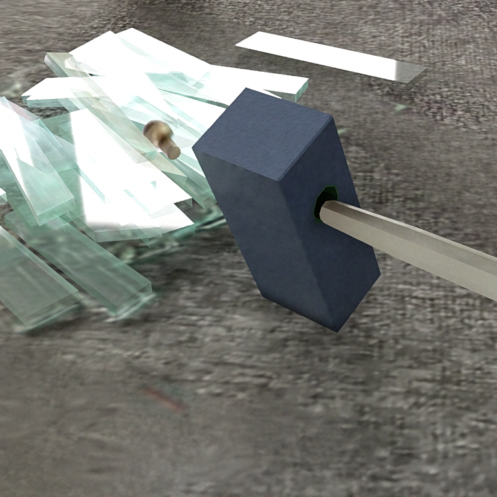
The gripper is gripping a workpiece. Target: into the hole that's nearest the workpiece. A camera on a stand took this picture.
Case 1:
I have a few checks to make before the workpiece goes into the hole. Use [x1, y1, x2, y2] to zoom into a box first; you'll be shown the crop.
[300, 140, 410, 250]
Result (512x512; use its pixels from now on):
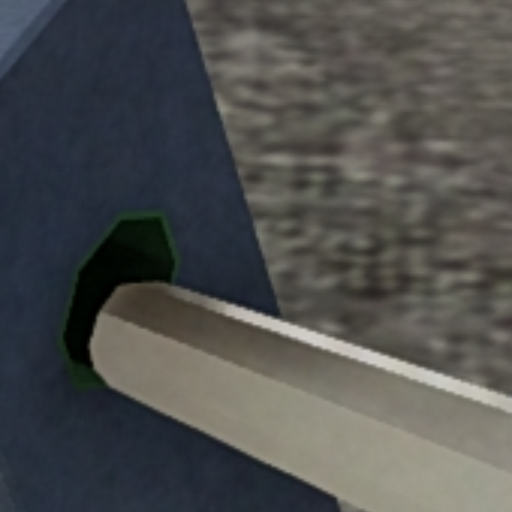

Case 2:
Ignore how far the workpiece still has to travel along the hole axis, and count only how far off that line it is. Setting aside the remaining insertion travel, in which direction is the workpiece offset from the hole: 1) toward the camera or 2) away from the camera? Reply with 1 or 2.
1

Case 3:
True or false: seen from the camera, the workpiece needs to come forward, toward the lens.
False

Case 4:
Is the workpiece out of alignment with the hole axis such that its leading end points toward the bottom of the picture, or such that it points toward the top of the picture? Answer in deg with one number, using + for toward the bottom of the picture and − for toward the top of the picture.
0

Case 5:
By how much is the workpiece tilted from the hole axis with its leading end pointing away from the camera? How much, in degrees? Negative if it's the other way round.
-6

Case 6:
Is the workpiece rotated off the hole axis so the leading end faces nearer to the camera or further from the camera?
nearer

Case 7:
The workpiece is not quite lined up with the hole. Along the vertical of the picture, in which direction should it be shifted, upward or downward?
Upward

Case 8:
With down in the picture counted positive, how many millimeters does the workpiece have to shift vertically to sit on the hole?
-1.6 mm
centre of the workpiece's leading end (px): [114, 325]
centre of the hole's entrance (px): [119, 300]
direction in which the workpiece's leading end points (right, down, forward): [-0.81, -0.36, 0.47]
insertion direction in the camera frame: [-0.75, -0.34, 0.56]

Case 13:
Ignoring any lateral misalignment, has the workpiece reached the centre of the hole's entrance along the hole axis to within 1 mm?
yes
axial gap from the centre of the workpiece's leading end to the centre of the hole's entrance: 0.8 mm
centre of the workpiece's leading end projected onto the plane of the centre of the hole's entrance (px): [105, 321]
